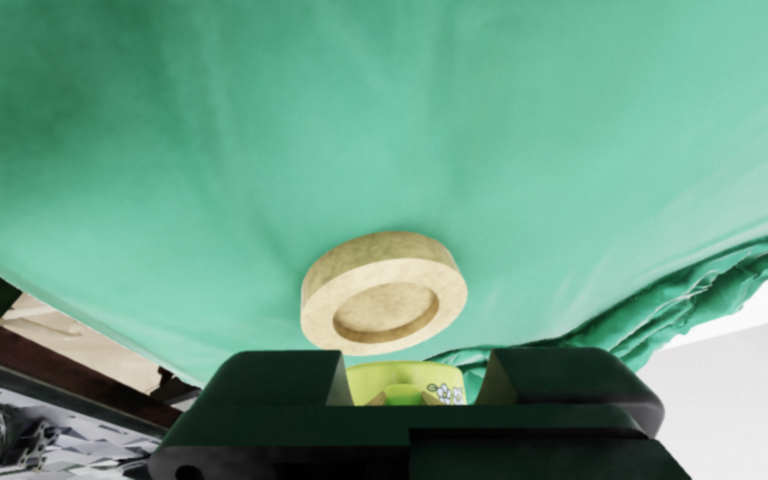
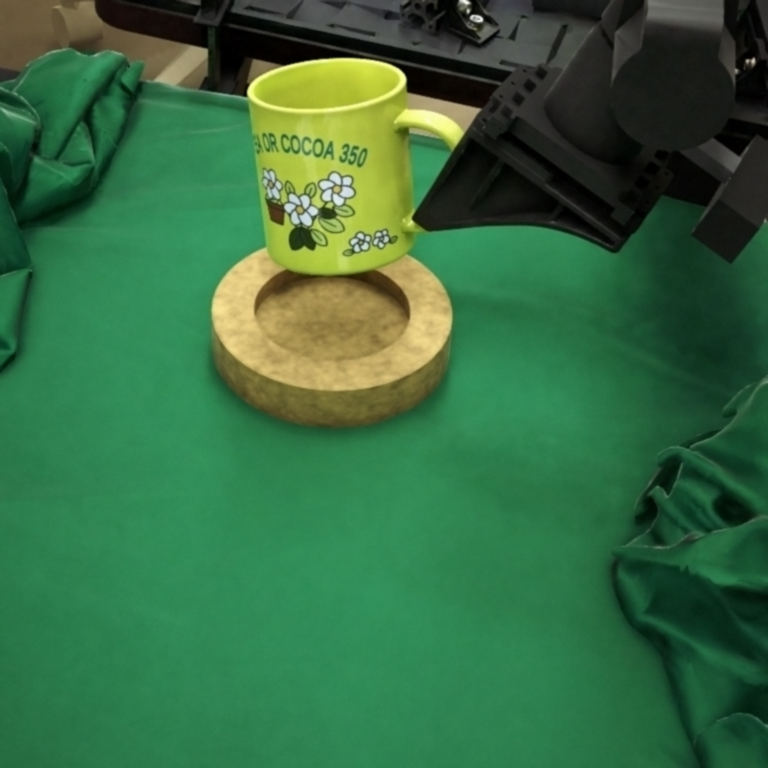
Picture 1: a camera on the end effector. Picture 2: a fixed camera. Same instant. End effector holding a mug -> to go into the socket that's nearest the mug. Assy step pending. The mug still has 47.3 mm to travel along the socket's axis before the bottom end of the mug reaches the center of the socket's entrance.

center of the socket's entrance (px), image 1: (387, 316)
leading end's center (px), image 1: (400, 371)
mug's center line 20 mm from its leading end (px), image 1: (401, 404)
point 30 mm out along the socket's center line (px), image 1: (395, 351)
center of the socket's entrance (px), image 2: (332, 309)
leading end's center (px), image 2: (342, 246)
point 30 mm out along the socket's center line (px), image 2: (333, 268)
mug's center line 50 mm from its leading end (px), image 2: (334, 162)
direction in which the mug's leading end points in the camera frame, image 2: [0.08, 0.89, 0.46]
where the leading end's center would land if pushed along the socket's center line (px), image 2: (339, 311)
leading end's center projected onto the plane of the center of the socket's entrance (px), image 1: (387, 313)
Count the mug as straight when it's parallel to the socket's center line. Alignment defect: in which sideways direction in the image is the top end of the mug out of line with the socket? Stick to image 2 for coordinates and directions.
Left
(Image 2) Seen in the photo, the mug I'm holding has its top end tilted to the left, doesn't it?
Yes
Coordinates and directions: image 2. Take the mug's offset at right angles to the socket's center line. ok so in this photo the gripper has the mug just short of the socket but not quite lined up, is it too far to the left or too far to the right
too far to the right
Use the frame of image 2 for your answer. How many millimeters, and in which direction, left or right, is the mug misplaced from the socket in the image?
4.2 mm, right
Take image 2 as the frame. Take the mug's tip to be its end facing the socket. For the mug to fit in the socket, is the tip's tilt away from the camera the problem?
No
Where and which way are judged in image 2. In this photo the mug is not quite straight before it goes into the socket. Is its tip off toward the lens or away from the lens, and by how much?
Toward the lens, 15°
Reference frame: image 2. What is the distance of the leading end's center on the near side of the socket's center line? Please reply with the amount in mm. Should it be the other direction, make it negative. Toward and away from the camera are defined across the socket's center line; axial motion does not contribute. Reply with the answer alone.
1.4
